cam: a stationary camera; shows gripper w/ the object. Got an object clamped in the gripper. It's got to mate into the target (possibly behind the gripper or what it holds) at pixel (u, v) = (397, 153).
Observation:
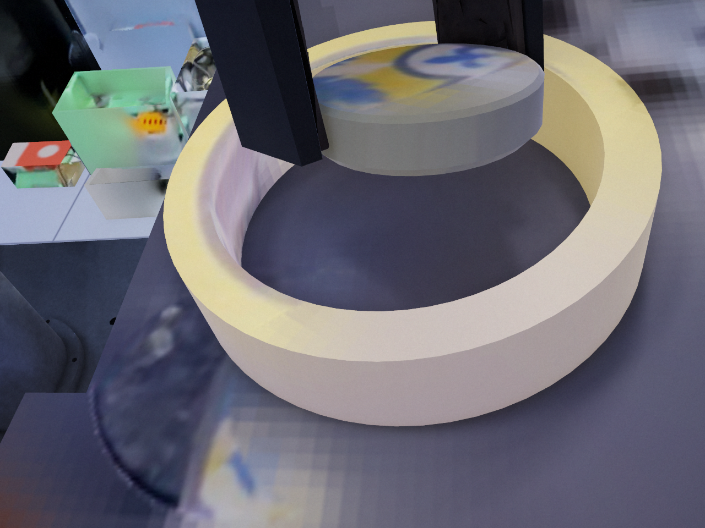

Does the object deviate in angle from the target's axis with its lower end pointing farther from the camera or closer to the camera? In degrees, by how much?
closer, 17.1°
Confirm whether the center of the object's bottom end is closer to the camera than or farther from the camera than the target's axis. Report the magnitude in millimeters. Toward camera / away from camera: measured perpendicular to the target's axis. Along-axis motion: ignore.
closer, 6 mm
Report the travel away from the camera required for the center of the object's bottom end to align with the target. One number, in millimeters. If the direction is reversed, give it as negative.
6
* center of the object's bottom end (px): (423, 131)
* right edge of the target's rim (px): (597, 119)
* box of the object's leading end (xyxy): [313, 94, 538, 179]
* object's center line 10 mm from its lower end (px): (420, 80)
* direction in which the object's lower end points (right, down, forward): [0.10, 0.84, 0.53]
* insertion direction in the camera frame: [0.18, 0.64, 0.74]
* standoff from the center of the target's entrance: 9 mm
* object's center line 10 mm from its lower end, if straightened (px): (417, 87)
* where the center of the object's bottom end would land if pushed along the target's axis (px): (428, 166)
